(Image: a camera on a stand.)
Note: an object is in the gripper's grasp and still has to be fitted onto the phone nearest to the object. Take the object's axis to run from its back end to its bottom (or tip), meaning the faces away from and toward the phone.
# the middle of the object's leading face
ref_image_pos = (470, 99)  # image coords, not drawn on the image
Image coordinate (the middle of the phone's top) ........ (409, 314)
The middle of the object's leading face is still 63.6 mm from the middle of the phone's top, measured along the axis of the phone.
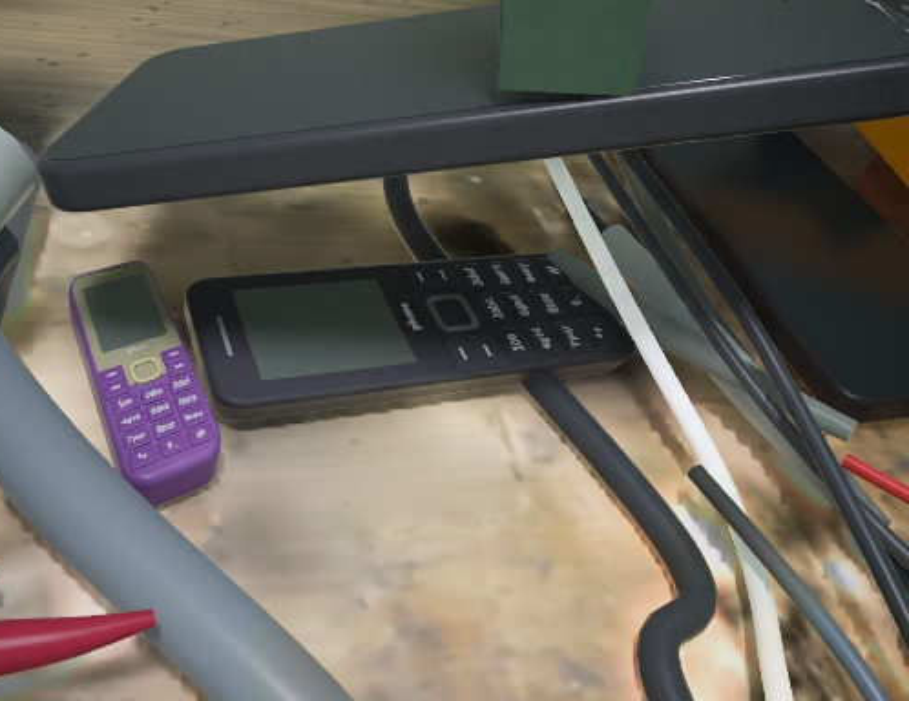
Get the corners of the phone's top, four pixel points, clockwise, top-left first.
(188, 276), (552, 249), (621, 351), (215, 402)
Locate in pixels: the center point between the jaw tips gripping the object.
(552, 46)
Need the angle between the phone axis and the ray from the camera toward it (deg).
49°
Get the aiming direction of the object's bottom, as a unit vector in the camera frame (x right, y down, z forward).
[0.14, 0.81, 0.57]
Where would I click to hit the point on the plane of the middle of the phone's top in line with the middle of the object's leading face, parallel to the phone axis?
(423, 318)
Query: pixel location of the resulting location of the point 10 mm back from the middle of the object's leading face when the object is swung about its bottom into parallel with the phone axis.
(480, 54)
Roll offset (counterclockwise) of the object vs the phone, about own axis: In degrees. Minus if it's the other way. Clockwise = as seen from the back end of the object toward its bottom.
-22
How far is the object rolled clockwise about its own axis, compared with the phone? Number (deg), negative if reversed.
+22
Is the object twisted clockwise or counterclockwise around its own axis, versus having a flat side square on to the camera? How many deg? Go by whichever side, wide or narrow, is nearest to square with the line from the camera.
Clockwise, 4°
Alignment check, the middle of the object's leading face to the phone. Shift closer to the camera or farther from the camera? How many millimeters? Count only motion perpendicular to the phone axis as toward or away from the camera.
Farther, 0.3 mm
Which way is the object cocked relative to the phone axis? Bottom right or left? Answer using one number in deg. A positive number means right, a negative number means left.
+19
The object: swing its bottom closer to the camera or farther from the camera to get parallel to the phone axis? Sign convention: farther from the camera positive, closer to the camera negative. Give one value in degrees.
+7
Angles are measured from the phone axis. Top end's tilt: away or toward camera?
away
